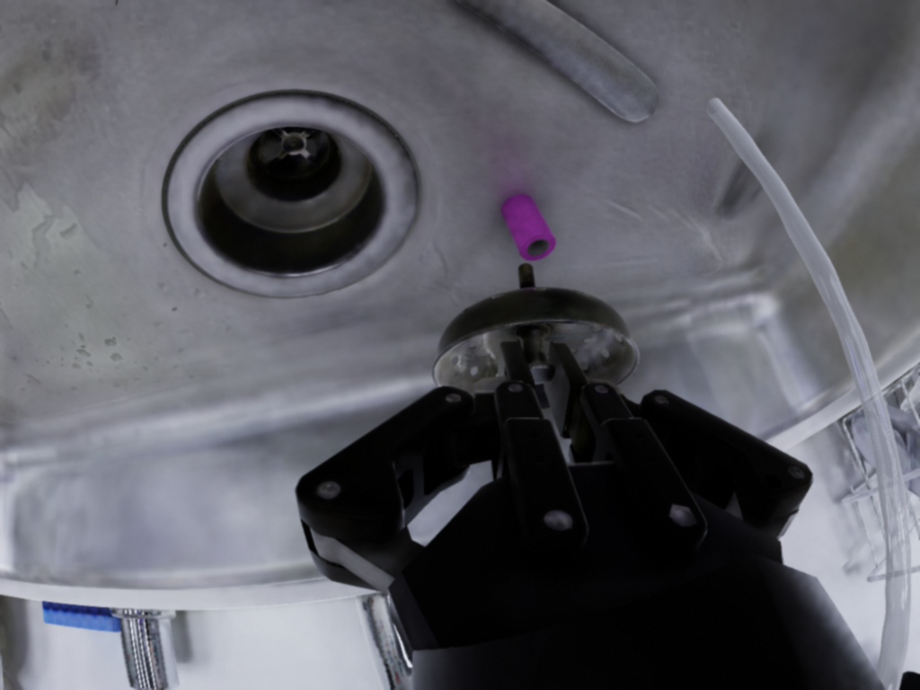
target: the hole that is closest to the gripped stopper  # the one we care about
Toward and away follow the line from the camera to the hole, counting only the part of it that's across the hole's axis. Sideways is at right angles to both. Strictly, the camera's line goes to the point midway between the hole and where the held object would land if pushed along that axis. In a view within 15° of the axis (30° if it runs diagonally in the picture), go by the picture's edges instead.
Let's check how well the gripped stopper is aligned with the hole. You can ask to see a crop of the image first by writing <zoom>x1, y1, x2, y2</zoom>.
<zoom>470, 220, 590, 340</zoom>
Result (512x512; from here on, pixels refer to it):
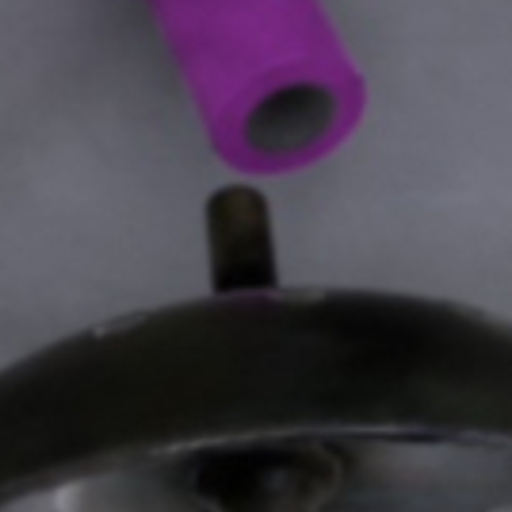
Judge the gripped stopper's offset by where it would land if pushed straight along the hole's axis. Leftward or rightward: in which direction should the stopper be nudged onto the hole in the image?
Rightward
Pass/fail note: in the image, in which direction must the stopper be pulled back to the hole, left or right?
Right
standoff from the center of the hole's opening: 4.1 mm
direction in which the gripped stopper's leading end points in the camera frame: [-0.01, -0.88, 0.47]
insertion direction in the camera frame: [-0.24, -0.83, 0.50]
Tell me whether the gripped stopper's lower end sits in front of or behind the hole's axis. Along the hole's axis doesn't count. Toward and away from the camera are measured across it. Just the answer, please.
behind
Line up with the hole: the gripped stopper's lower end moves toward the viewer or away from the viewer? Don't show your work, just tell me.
toward
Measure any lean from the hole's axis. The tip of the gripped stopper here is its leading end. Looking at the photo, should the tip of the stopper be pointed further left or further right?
It should be pointed further left.
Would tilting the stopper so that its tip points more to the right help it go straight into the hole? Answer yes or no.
no
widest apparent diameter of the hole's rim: 86 px
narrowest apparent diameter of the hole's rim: 54 px
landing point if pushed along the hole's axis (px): (222, 171)
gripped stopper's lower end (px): (235, 199)
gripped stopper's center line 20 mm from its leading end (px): (253, 362)
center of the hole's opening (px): (289, 117)
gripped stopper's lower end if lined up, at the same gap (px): (303, 145)
